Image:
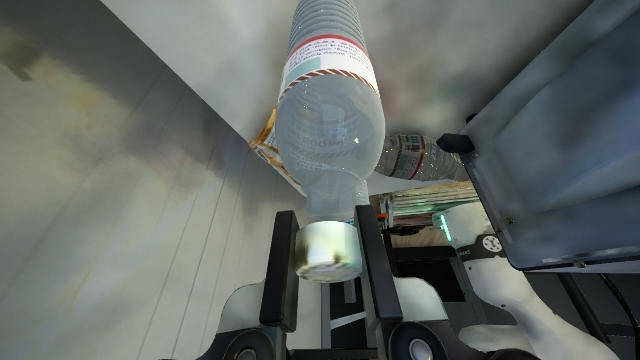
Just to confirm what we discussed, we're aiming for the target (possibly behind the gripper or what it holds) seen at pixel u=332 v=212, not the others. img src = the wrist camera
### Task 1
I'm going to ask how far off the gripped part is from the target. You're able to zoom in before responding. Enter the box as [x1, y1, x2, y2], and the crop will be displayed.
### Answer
[250, 190, 390, 330]
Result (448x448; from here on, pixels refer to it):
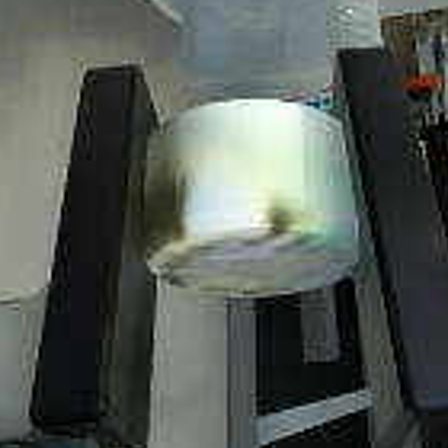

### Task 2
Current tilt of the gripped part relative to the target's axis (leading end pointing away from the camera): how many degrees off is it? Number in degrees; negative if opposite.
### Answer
12

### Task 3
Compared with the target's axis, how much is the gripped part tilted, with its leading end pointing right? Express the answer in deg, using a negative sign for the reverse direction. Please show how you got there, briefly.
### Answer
Leading end at (249, 152)
10 mm back along its center line: (252, 230)
If it were straight, that would be at (250, 235)
The difference has a component of 1.8 px right
At about 8.21 px/mm, that's 1.8 / 8.21 = 0.2 mm
Its back end leans asin(0.2 / 10) = 1° that way, so its leading end points left
So: -1

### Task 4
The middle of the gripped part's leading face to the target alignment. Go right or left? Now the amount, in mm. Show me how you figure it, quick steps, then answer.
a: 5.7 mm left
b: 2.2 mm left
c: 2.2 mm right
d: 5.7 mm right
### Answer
Leading end at (249, 152), target at (262, 73)
Gap along the axis ≈ 11.7 mm
Pushed straight on, it lands at (247, 69)
Its miss has a component of 15.4 px left
Scale that way ≈ 7.04 px/mm
Offset = 15.4 / 7.04 = 2.2 mm
So: c
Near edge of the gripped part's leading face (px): (245, 99)
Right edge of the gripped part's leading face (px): (352, 149)
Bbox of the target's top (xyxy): [179, 38, 347, 100]
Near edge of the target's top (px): (262, 38)
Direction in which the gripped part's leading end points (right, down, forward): [-0.01, -0.73, 0.68]
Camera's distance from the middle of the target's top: 9.0 cm
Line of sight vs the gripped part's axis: 64 deg
